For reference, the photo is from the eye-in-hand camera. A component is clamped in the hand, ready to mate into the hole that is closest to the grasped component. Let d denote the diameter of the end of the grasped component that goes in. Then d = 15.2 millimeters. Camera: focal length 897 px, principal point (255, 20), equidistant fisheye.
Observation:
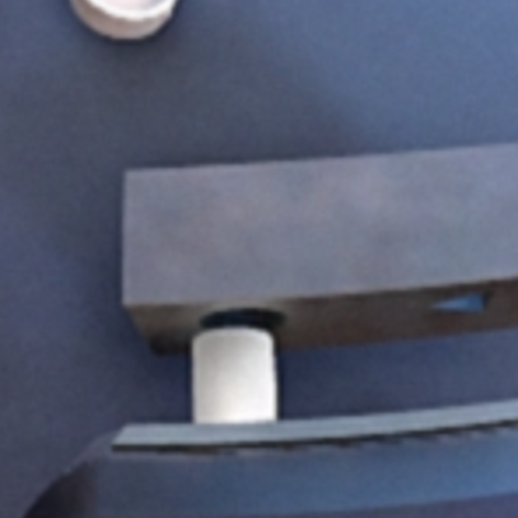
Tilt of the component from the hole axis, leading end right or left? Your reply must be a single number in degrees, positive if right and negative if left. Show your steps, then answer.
Leading end at (232, 337)
10 mm back along its center line: (234, 387)
If it were straight, that would be at (234, 387)
The difference has a component of 0.1 px left
At about 5.35 px/mm, that's 0.1 / 5.35 = 0.0 mm
Its rear end leans asin(0.0 / 10) = 0° that way
Answer: 0
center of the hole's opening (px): (243, 321)
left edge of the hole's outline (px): (199, 322)
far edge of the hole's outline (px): (243, 332)
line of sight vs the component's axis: 75°
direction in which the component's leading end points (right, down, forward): [-0.04, -0.82, 0.58]
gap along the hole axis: 1.7 mm
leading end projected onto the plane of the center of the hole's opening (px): (232, 328)
